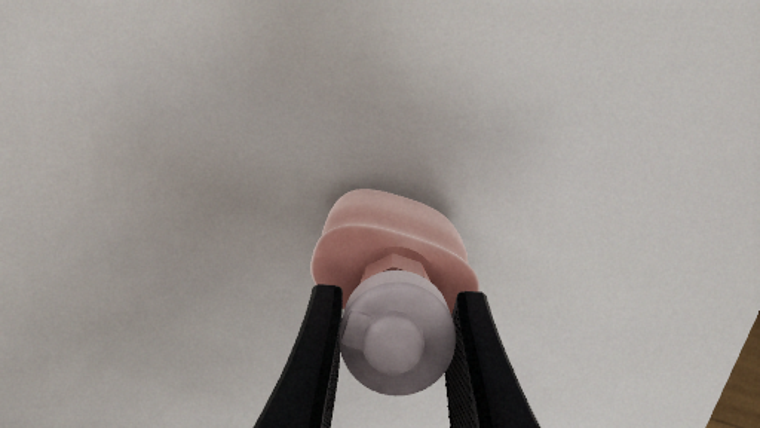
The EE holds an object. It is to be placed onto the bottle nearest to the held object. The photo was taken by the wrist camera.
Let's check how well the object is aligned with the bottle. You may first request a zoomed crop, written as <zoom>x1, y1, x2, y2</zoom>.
<zoom>310, 200, 490, 380</zoom>
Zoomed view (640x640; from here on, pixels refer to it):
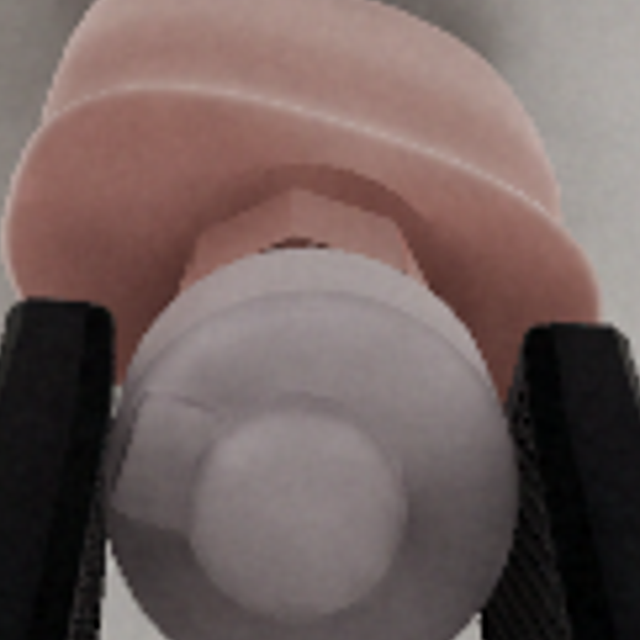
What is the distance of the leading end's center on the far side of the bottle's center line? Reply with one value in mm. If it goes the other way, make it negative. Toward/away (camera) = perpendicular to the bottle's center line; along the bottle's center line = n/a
+3.1
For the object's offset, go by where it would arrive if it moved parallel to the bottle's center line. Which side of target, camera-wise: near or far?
Far.
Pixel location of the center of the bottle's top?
(306, 380)
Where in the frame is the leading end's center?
(307, 429)
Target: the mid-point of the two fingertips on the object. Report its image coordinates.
(307, 387)
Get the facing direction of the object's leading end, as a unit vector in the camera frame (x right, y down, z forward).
[0.01, -0.11, 0.99]
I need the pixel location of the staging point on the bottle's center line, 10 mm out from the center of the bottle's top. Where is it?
(307, 433)
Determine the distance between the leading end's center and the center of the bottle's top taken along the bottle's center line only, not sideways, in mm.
1.0 mm
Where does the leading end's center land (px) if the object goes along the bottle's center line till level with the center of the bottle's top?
(307, 424)
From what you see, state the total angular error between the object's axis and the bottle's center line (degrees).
3°
